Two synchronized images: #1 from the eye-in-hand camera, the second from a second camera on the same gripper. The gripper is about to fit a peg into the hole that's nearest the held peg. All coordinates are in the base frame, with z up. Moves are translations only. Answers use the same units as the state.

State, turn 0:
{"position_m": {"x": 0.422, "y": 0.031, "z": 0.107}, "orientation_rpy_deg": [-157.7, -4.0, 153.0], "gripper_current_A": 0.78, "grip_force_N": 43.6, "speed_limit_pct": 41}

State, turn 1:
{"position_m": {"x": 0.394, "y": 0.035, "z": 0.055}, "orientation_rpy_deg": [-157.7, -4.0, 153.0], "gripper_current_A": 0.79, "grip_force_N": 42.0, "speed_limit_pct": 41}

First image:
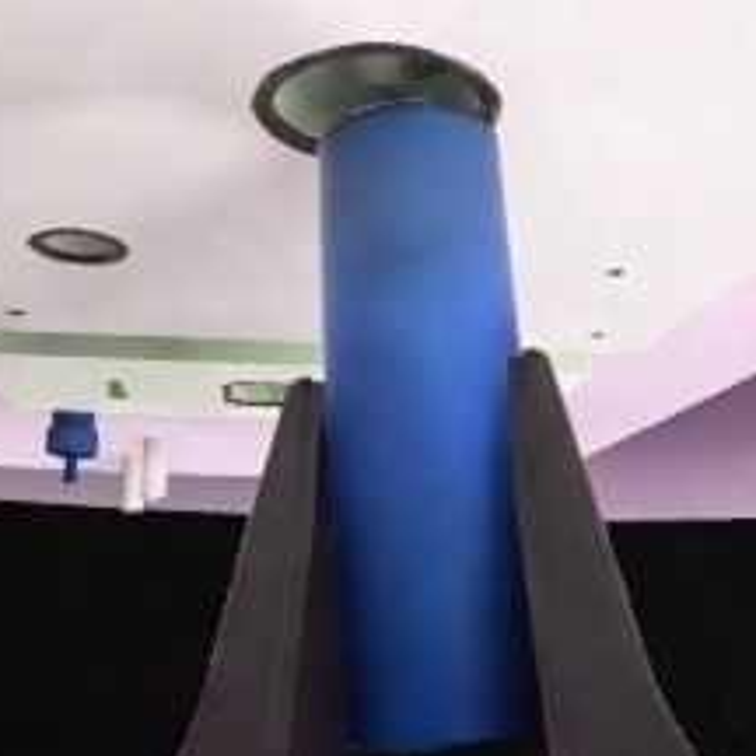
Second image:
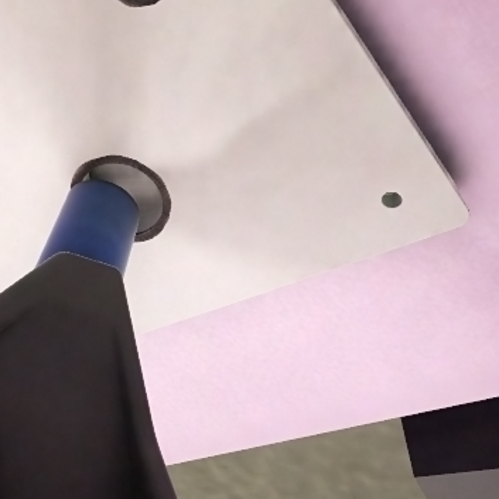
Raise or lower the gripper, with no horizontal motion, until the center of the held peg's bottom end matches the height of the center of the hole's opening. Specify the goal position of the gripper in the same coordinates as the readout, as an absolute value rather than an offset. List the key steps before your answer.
Now at {"x": 0.394, "y": 0.035, "z": 0.055}
Move by {"x": 0.000, "y": 0.000, "z": -0.003}
x: 0.394 + 0.000 = 0.394
y: 0.035 + 0.000 = 0.035
z: 0.055 - 0.003 = 0.052
Answer: {"x": 0.394, "y": 0.035, "z": 0.052}

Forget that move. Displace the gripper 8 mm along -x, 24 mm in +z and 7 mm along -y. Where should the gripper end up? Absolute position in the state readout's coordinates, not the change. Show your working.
Now at {"x": 0.394, "y": 0.035, "z": 0.055}
Move by {"x": -0.008, "y": -0.007, "z": 0.024}
x: 0.394 - 0.008 = 0.386
y: 0.035 - 0.007 = 0.028
z: 0.055 + 0.024 = 0.079
Answer: {"x": 0.386, "y": 0.028, "z": 0.079}

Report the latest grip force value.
42.0 N

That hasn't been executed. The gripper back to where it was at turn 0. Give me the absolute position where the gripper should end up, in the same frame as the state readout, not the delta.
{"x": 0.422, "y": 0.031, "z": 0.107}
